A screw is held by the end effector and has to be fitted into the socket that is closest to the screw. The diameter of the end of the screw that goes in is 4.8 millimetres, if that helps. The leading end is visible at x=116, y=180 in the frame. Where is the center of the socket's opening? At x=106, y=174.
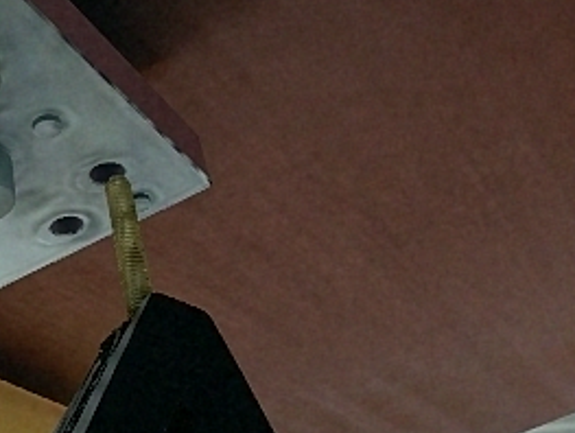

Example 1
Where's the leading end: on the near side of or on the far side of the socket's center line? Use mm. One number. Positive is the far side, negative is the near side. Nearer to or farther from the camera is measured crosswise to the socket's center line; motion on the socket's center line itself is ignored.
-2.5

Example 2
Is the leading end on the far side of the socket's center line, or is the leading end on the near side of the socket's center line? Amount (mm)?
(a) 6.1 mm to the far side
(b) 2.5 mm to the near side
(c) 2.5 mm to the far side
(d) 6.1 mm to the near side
b

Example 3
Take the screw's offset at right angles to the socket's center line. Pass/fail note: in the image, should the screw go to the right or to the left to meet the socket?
To the left
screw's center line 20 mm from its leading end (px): x=135, y=276
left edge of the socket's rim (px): x=89, y=177
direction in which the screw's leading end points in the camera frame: [-0.20, -0.72, 0.67]
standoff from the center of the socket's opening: 3.7 mm
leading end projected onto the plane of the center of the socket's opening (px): x=113, y=164
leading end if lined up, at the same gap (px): x=109, y=190
